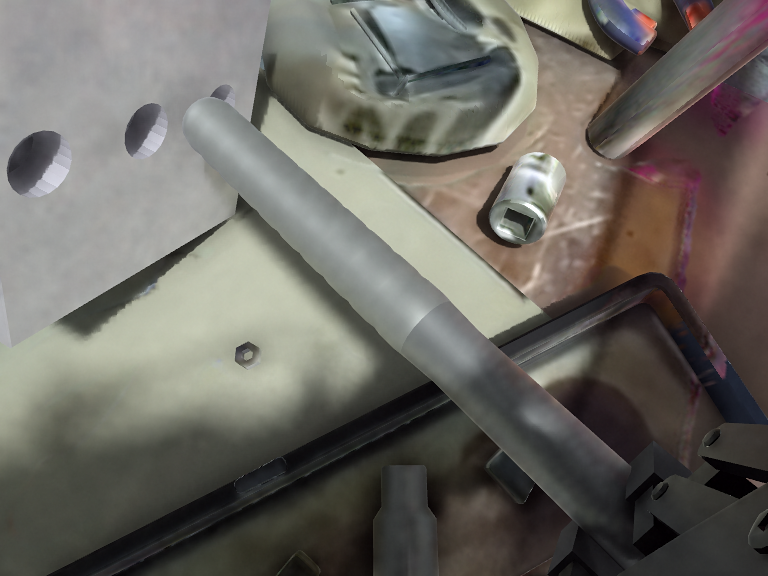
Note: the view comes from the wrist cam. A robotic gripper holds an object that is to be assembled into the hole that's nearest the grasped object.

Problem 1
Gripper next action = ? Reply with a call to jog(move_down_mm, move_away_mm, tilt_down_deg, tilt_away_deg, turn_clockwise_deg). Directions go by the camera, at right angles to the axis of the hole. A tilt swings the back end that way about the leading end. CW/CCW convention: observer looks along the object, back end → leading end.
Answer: jog(11.3, -0.1, -13, 18, 0)
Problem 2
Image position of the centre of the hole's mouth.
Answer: (147, 131)
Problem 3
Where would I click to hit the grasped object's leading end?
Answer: (204, 119)
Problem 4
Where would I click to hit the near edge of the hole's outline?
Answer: (127, 123)
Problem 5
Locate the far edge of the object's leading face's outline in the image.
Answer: (221, 131)
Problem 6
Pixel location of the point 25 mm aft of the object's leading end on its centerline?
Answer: (250, 163)
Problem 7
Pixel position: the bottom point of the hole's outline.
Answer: (135, 158)
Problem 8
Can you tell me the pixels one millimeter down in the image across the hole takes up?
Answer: 3.2
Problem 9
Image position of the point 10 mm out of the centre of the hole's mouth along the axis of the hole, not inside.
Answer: (173, 145)
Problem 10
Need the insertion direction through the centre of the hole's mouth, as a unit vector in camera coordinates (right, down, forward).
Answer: [-0.88, -0.46, 0.13]
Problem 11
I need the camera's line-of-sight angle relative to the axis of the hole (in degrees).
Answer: 54
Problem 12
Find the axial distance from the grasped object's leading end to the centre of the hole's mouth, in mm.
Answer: 16
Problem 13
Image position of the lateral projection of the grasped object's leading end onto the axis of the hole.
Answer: (188, 153)
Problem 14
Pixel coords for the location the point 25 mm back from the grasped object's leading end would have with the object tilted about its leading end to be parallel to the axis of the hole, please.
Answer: (273, 154)
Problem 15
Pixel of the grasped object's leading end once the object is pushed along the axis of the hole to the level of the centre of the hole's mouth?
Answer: (162, 98)
